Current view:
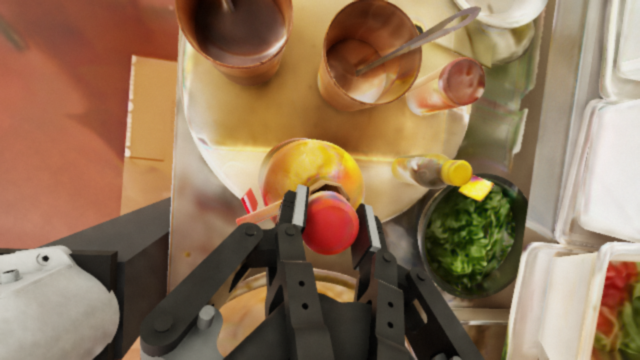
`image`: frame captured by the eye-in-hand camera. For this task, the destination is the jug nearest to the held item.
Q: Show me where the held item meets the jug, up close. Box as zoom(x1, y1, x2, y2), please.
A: zoom(270, 180, 370, 280)
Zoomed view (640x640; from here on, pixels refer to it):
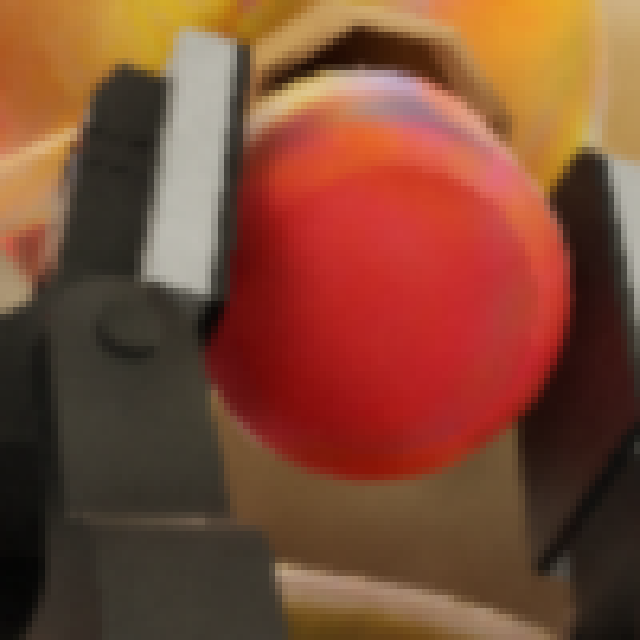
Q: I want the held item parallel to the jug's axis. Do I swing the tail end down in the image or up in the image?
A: up
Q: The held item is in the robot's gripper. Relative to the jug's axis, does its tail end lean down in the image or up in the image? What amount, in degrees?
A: down, 7 degrees
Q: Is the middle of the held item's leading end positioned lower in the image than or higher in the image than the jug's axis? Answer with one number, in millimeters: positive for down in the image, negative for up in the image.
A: 7.8
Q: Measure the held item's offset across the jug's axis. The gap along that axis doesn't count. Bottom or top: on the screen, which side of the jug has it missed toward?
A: bottom
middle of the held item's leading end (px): [353, 234]
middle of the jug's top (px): [378, 151]
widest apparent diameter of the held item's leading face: 346 px
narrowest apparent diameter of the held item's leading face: 322 px
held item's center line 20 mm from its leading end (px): [386, 305]
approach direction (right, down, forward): [-0.17, -0.08, 0.98]
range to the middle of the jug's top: 18.8 cm
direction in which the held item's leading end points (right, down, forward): [-0.13, -0.20, 0.97]
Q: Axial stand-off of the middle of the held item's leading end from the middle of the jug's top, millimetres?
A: Unclear when looking along the axis: probably 0 to 19 mm. A look from the side would help.
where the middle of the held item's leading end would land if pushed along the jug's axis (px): [345, 225]
